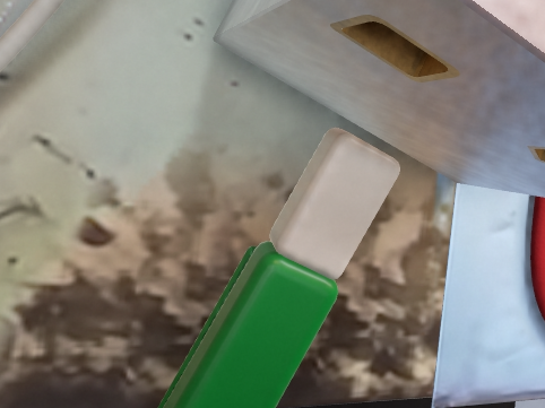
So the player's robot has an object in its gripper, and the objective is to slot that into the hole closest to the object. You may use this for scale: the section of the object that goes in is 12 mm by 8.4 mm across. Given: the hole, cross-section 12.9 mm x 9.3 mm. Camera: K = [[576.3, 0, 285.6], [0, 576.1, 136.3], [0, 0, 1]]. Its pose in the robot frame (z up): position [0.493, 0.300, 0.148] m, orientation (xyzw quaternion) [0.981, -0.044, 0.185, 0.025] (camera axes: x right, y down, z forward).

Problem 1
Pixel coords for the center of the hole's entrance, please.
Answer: [395, 50]

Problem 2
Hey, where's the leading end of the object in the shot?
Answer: [367, 143]

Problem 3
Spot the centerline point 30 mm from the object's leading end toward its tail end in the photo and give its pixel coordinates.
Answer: [252, 344]

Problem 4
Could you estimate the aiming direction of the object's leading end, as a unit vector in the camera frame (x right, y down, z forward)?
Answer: [0.49, -0.87, -0.04]

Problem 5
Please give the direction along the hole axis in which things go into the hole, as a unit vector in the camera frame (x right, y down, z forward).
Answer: [0.43, -0.89, 0.14]

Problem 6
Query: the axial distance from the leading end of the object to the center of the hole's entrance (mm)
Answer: 12.0 mm

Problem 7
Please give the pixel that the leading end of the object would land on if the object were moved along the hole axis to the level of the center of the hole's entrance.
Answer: [405, 61]

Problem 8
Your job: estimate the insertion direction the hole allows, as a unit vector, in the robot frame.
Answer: [0.54, 0.84, 0.00]

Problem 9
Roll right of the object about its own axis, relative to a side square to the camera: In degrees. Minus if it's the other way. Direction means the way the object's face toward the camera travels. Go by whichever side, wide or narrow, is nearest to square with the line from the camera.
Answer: +22

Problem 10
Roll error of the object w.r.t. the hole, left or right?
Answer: Left

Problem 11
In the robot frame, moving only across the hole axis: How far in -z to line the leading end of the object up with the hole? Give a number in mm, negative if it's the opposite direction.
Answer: -1.3

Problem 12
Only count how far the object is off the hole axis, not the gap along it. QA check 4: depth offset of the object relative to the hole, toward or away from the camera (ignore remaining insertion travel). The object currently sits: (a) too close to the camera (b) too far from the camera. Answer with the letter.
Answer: b

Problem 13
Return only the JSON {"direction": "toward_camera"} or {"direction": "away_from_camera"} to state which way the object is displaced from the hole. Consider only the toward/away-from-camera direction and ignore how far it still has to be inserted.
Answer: {"direction": "away_from_camera"}

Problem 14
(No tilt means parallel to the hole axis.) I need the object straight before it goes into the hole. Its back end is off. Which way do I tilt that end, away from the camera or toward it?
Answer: Toward the camera.

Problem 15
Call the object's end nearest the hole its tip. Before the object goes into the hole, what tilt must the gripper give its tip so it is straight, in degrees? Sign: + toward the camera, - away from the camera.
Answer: -10°

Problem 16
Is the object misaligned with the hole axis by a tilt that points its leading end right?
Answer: Yes

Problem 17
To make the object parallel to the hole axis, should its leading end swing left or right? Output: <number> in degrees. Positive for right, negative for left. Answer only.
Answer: -5

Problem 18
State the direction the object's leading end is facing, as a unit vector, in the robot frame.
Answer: [0.52, 0.83, 0.19]

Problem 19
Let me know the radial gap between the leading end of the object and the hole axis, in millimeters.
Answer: 2.9 mm
